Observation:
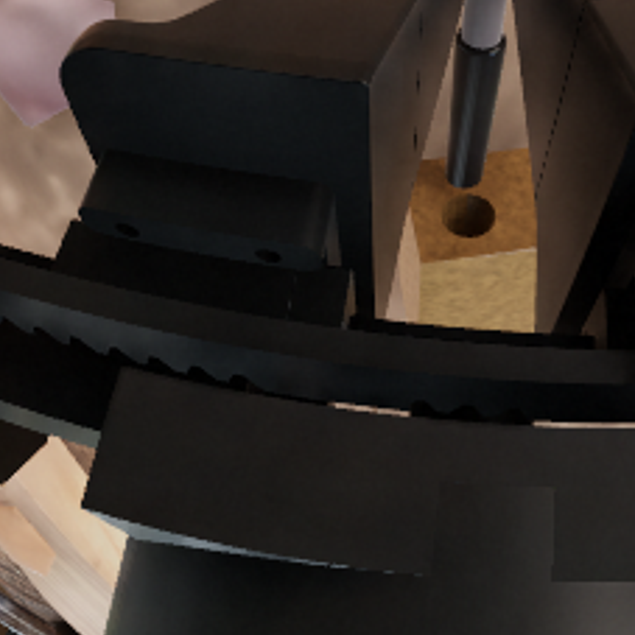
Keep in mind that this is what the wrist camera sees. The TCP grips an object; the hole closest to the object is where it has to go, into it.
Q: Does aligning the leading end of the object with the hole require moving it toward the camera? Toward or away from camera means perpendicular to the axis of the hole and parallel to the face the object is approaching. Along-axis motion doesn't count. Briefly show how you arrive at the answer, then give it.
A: Leading end at (463, 178), hole at (468, 215)
Gap along the axis ≈ 4.4 mm
Pushed straight in, it lands at (462, 190)
Its miss has a component of 24.6 px away from the camera
Scale that way ≈ 3.51 px/mm
Offset = 24.6 / 3.51 = 7.0 mm
Answer: Yes

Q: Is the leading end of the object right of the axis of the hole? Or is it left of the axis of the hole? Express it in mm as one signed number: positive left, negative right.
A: 2.0

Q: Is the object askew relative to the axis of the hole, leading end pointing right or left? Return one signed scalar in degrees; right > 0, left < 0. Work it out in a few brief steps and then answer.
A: Leading end at (463, 178)
30 mm back along its center line: (475, 85)
If it were straight, that would be at (473, 82)
The difference has a component of 2.5 px right
At about 5.1 px/mm, that's 2.5 / 5.1 = 0.5 mm
Its rear end leans asin(0.5 / 30) = 1° that way, so its leading end points left
Answer: -1

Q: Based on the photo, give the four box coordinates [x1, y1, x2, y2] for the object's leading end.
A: [444, 163, 482, 193]

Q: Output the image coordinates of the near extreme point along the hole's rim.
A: (465, 237)

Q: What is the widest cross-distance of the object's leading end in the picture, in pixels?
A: 38

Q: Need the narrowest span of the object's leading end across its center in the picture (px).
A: 29

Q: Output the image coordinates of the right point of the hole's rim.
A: (496, 218)

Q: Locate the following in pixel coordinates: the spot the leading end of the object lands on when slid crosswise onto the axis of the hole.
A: (469, 203)
